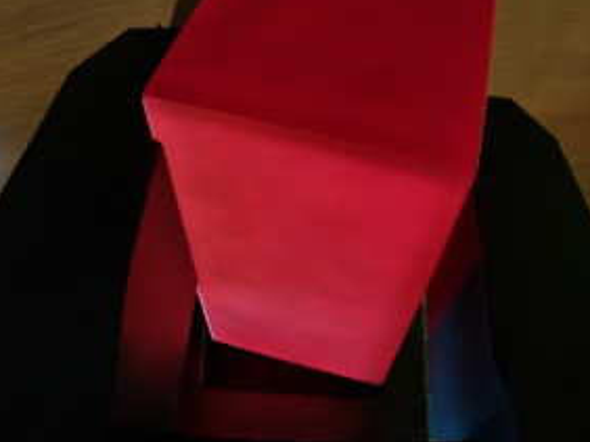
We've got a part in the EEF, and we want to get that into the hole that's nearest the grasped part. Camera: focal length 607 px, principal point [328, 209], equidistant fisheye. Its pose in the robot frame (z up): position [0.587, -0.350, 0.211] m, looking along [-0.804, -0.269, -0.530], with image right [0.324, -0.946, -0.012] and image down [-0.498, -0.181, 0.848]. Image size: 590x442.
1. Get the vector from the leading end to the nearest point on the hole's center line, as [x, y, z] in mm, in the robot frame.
[-0.4, 2.9, 2.6]
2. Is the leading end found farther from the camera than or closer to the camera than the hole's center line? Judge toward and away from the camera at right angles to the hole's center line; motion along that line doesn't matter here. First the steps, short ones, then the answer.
Leading end at [316, 293], hole at [296, 313]
Gap along the axis ≈ 3.4 mm
Pushed straight in, it lands at [313, 301]
Its miss has a component of 17.4 px farther from the camera
Scale that way ≈ 5.11 px/mm
Offset = 17.4 / 5.11 = 3.4 mm
=> farther
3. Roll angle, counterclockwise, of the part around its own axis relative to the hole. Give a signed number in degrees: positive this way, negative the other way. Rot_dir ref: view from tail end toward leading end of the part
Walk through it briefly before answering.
Across its leading end, its midline runs from [236, 272] to [398, 314]
Matched to the hole, that would run from [232, 290] to [400, 295]
So it's rolled about 14° clockwise
=> -14
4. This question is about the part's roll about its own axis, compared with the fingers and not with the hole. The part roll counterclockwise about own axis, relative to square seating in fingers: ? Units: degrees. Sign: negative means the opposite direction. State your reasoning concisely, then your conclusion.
Across its leading end, its midline runs from [236, 272] to [398, 314]
Square in the fingers, that would run from [232, 290] to [400, 296]
So it's rolled about 14° clockwise
=> -14
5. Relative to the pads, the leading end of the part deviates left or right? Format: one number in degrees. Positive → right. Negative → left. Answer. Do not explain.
1
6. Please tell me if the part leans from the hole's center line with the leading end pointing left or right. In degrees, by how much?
right, 8 degrees
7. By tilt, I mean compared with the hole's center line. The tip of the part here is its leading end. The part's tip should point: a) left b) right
a
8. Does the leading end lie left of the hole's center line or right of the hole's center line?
right
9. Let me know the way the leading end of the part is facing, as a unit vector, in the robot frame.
[-0.96, -0.27, 0.02]
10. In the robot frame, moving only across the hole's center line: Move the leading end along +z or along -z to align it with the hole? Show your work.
Move right ≈ -1.9 mm, along [0.13, -0.94, 0.33]
Move farther from the camera ≈ -3.4 mm, along [0.05, -0.32, -0.95]
z: -1.9 × 0.33 + -3.4 × -0.95 = 2.6 mm
=> +z
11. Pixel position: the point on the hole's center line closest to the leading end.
[299, 306]
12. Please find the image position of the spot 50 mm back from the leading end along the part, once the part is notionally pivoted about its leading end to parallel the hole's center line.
[398, 103]
